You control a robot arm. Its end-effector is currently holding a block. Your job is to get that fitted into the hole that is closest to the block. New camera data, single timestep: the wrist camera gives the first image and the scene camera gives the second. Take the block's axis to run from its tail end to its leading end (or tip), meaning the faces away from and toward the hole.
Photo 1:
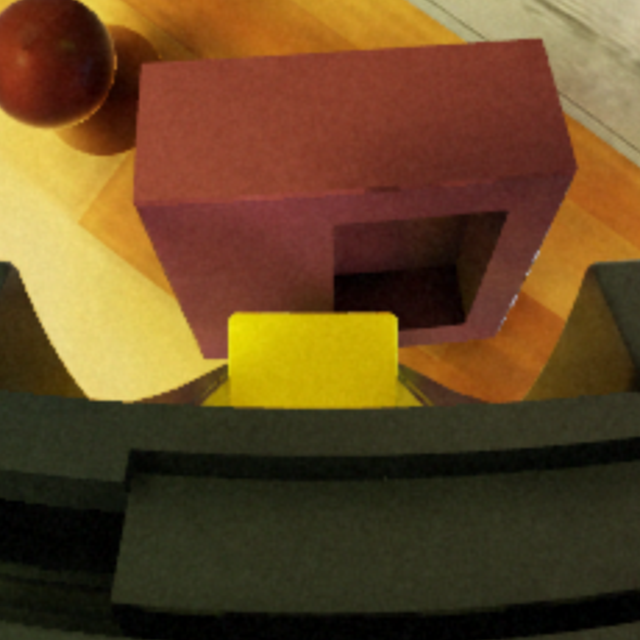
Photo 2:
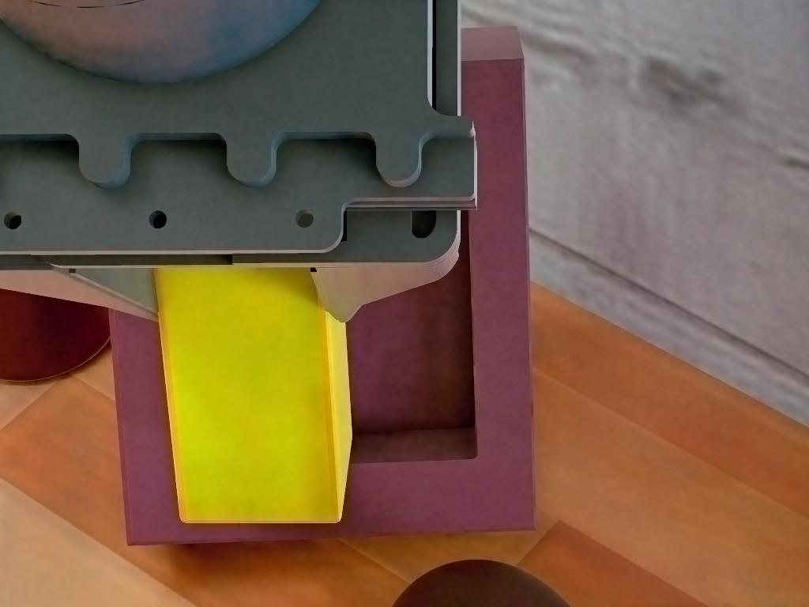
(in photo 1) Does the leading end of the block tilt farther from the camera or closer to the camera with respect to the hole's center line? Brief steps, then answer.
Leading end at (314, 329)
10 mm back along its center line: (314, 377)
If it were straight, that would be at (317, 375)
The difference has a component of 3.1 px farther from the camera
At about 1.36 px/mm, that's 3.1 / 1.36 = 2.3 mm
Its tail end leans asin(2.3 / 10) = 13° that way, so its leading end points closer to the camera
=> closer
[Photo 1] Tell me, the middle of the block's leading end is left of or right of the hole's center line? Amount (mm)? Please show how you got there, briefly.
Leading end at (314, 329), hole at (409, 283)
Gap along the axis ≈ 10.6 mm
Pushed straight in, it lands at (311, 283)
Its miss has a component of 97.8 px left
Scale that way ≈ 4.71 px/mm
Offset = 97.8 / 4.71 = 20.8 mm
=> left, 20.8 mm
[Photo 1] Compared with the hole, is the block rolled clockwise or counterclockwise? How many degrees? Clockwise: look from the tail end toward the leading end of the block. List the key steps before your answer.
Across its leading end, its midline runs from (244, 329) to (385, 329)
Matched to the hole, that would run from (244, 329) to (385, 329)
So it's rolled about 0°
=> 0°
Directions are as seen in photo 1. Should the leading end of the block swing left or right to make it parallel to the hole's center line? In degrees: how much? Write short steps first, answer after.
Leading end at (314, 329)
10 mm back along its center line: (314, 377)
If it were straight, that would be at (317, 375)
The difference has a component of 4.1 px left
At about 4.97 px/mm, that's 4.1 / 4.97 = 0.8 mm
Its tail end leans asin(0.8 / 10) = 5° that way, so its leading end points right
=> left, 5°
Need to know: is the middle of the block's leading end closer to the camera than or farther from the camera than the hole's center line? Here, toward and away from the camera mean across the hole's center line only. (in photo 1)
closer
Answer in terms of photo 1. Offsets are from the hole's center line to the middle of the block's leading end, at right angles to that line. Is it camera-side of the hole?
Yes.
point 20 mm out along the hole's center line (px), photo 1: (420, 370)
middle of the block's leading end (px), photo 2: (265, 299)
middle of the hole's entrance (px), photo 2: (383, 300)
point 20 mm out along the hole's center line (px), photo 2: (382, 334)
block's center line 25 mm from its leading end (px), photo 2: (249, 374)
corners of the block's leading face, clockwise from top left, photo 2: (171, 152), (335, 150), (353, 437), (199, 437)
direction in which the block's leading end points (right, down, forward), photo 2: [0.06, -0.51, 0.86]
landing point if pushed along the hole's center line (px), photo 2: (267, 281)
